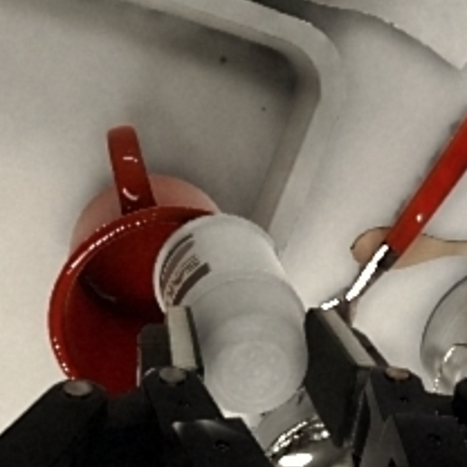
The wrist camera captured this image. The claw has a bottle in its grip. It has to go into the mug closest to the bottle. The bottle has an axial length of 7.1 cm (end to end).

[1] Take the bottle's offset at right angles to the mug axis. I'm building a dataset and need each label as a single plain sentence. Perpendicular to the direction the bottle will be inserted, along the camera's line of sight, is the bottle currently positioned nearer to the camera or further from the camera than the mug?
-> It is positioned nearer to the camera.

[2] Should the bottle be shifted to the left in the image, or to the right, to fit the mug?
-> It should be shifted to the left.

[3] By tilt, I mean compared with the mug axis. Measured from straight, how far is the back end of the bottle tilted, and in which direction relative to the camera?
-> 3°, toward the camera

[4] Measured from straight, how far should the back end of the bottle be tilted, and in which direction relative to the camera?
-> 3°, away from the camera

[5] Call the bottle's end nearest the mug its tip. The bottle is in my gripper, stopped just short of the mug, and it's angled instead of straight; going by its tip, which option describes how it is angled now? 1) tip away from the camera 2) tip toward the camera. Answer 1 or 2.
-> 1
